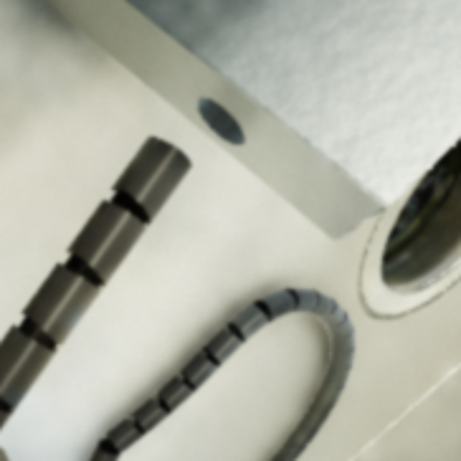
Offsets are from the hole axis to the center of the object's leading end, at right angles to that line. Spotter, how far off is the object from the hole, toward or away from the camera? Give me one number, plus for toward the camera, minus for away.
-7.1 mm
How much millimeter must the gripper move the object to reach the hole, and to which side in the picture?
3.4 mm to the right
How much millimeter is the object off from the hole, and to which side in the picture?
3.4 mm to the left
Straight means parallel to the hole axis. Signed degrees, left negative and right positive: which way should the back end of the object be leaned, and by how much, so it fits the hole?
-6°
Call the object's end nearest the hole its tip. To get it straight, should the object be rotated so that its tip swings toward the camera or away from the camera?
Toward the camera
